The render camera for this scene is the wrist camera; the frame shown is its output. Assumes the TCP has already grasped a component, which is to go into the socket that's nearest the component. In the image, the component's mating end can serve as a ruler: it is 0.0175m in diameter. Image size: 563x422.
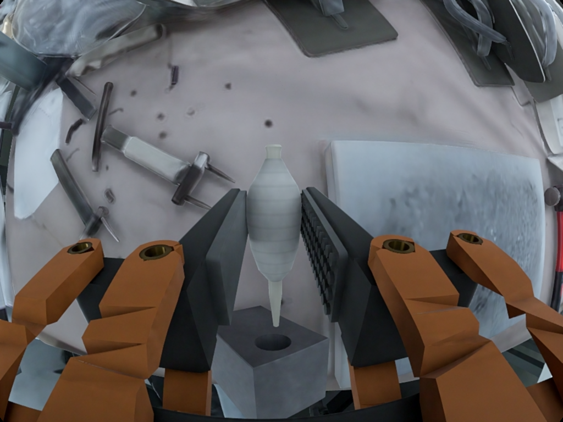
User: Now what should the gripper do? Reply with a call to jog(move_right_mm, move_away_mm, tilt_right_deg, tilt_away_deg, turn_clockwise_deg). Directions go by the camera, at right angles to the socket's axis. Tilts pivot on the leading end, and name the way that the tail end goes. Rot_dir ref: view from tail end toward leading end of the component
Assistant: jog(-1.9, 0.1, 0, 12, 0)
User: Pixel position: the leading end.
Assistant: (276, 325)
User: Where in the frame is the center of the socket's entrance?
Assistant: (272, 341)
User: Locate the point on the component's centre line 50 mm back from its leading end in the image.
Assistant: (274, 234)
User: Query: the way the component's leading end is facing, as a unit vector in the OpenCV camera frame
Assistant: [0.01, 0.99, 0.17]
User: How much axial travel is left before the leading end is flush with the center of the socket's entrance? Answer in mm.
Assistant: 10 mm
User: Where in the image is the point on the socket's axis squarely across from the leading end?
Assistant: (272, 325)
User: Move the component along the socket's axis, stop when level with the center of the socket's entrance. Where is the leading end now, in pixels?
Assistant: (276, 341)
